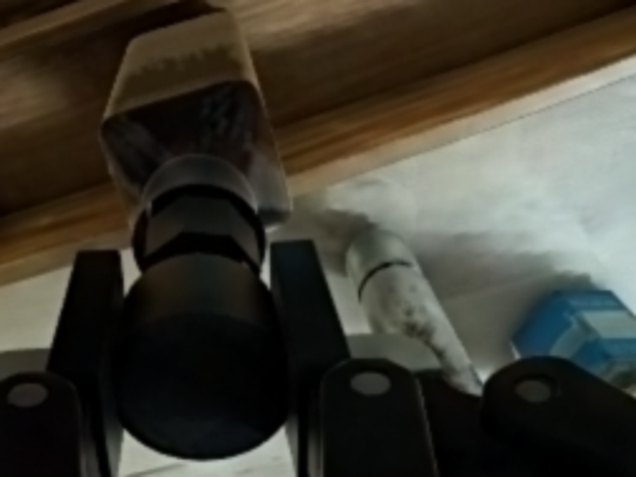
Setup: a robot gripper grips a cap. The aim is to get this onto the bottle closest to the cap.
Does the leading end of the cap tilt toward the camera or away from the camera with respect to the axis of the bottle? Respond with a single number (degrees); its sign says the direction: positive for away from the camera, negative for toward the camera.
0

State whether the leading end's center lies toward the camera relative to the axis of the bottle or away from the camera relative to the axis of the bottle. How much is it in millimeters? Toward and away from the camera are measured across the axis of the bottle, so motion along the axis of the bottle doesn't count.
1.6 mm away

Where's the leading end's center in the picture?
(199, 322)

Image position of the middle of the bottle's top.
(200, 285)

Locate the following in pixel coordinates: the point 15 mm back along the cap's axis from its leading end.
(201, 375)

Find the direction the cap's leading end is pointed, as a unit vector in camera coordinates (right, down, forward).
[-0.09, -0.27, 0.96]

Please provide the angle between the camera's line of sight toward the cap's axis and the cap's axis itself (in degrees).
32

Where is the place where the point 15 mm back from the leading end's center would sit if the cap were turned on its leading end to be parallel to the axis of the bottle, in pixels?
(201, 375)

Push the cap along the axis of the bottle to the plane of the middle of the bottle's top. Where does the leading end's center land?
(199, 293)
